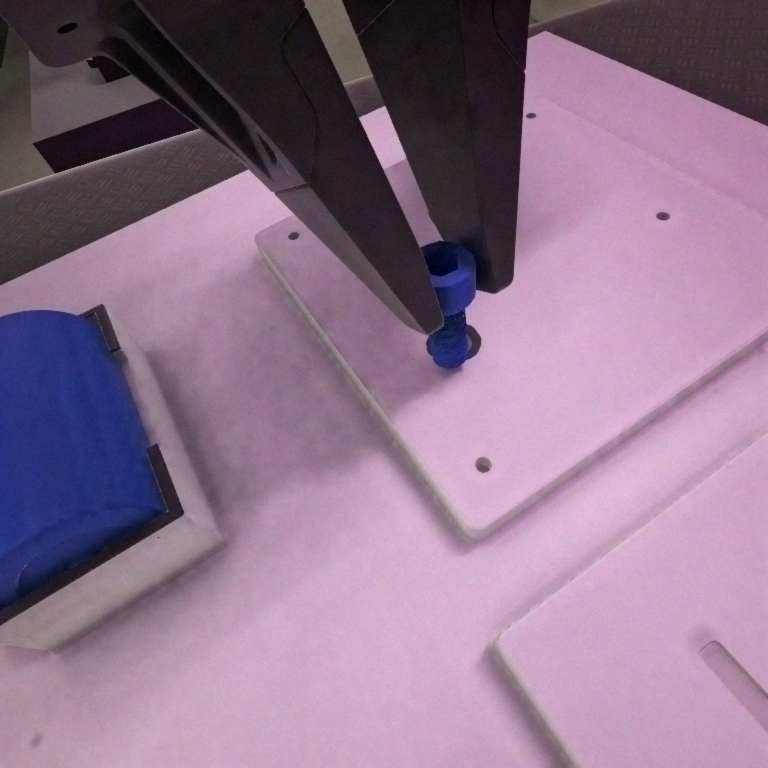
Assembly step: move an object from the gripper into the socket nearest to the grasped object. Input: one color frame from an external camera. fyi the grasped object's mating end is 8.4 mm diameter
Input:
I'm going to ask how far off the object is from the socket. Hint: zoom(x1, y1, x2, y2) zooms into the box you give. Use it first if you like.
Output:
zoom(330, 250, 530, 450)
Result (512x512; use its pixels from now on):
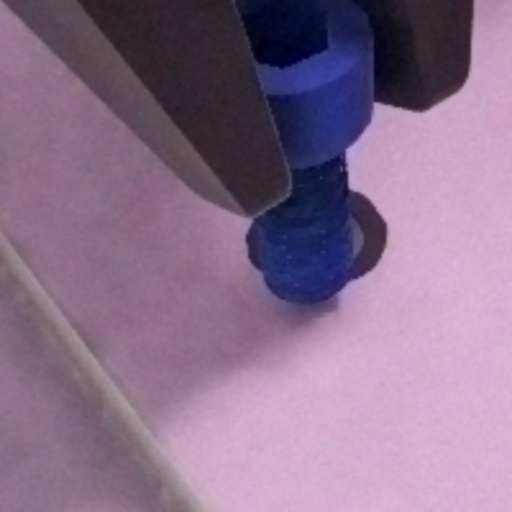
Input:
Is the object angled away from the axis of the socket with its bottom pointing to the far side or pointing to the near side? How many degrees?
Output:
2.7 deg to the near side
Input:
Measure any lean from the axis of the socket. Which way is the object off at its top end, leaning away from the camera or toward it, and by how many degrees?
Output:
Away from the camera, 2.7°
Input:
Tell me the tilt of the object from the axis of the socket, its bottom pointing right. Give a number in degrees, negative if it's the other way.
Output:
1.6
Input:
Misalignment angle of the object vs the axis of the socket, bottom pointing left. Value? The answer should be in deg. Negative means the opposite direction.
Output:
-1.6
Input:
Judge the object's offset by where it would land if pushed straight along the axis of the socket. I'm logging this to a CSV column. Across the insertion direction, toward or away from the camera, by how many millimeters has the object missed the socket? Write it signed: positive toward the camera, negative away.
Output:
4.9
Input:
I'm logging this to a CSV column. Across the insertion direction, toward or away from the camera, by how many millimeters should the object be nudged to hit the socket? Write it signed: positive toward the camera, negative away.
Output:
-4.9
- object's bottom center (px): [308, 271]
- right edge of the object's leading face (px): [355, 268]
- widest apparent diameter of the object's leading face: 93 px
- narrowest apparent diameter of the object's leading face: 71 px
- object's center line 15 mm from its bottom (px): [298, 155]
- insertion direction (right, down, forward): [0.13, 0.54, 0.83]
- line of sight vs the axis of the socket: 37.7 deg
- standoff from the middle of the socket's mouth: 1.0 mm
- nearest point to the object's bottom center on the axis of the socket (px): [315, 228]
